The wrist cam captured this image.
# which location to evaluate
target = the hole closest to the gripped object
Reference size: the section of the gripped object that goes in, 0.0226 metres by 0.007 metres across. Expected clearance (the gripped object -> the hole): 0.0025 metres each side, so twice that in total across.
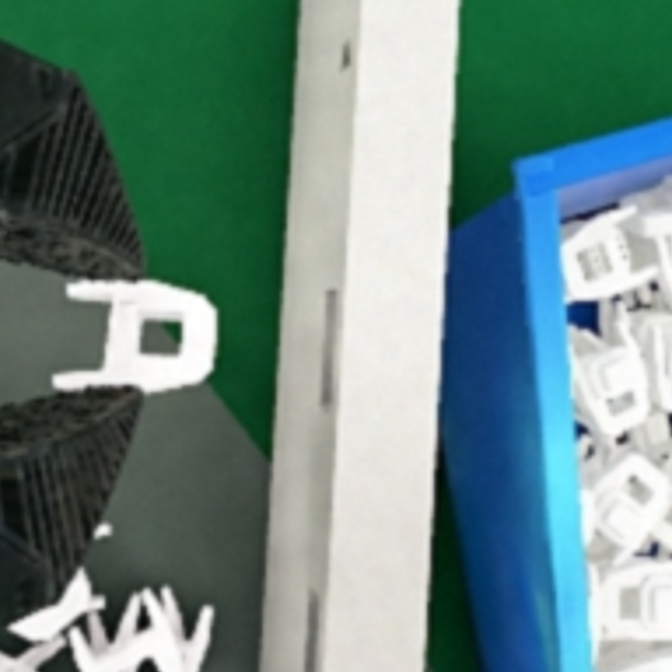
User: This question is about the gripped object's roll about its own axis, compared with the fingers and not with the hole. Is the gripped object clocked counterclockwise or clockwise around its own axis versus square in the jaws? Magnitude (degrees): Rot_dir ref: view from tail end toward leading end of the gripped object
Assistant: 16° counterclockwise

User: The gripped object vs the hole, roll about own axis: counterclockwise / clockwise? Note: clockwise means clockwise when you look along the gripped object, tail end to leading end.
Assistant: counterclockwise

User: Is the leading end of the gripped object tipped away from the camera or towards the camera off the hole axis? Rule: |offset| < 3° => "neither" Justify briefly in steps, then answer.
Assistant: If it were straight, the gripped object would be seen about 85° from end-on
It's seen about 98° from end-on
Its tail end leans 98 - 85 = 13° away from the camera, so its leading end points towards the camera
=> towards

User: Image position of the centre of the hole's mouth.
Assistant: (328,350)

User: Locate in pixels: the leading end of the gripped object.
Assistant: (213,339)

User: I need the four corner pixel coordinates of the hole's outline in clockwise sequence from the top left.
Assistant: (326,290), (337,289), (330,414), (319,408)

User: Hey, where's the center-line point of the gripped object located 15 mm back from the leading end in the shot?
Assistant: (137,336)

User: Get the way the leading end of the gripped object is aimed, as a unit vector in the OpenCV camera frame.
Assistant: [0.99, 0.05, 0.15]

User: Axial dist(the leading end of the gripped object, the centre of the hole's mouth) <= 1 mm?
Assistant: no

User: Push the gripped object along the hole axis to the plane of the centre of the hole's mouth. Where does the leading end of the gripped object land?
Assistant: (339,344)

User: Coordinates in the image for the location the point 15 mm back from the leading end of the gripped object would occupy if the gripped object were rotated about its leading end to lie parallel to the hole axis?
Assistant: (136,336)

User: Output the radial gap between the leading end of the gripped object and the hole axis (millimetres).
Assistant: 10.9
